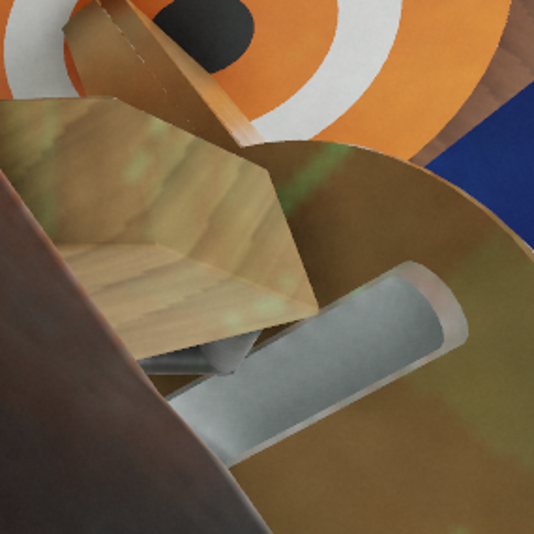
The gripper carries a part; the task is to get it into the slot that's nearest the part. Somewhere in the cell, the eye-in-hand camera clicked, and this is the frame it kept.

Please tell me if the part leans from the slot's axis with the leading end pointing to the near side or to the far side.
far side
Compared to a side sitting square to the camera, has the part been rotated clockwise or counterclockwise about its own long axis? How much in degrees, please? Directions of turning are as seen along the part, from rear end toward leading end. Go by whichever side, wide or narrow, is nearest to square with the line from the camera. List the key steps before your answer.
Across its leading end, its midline runs from (222, 330) to (238, 378)
Square to the camera, that would run from (232, 330) to (228, 377)
So it's rolled about 28° counterclockwise
Final answer: counterclockwise, 28 deg
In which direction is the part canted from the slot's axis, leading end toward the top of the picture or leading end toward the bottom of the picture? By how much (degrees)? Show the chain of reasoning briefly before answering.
Leading end at (230, 354)
10 mm back along its center line: (137, 320)
If it were straight, that would be at (144, 284)
The difference has a component of 32.0 px toward the bottom of the picture
At about 14.95 px/mm, that's 32.0 / 14.95 = 2.1 mm
Its rear end leans asin(2.1 / 10) = 12° that way, so its leading end points toward the top of the picture
Final answer: up, 12 deg
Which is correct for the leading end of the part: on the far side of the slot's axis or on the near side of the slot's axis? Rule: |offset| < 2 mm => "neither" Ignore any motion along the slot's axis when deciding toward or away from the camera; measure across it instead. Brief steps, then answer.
Leading end at (230, 354), slot at (292, 378)
Gap along the axis ≈ 2.3 mm
Pushed straight in, it lands at (249, 369)
Its miss has a component of 41.2 px to the far side
Scale that way ≈ 15.63 px/mm
Offset = 41.2 / 15.63 = 2.6 mm
Final answer: far side
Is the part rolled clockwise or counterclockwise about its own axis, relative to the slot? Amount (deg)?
clockwise, 17 deg
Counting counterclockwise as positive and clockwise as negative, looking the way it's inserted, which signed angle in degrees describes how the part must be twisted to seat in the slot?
17°
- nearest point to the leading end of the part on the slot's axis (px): (273, 362)
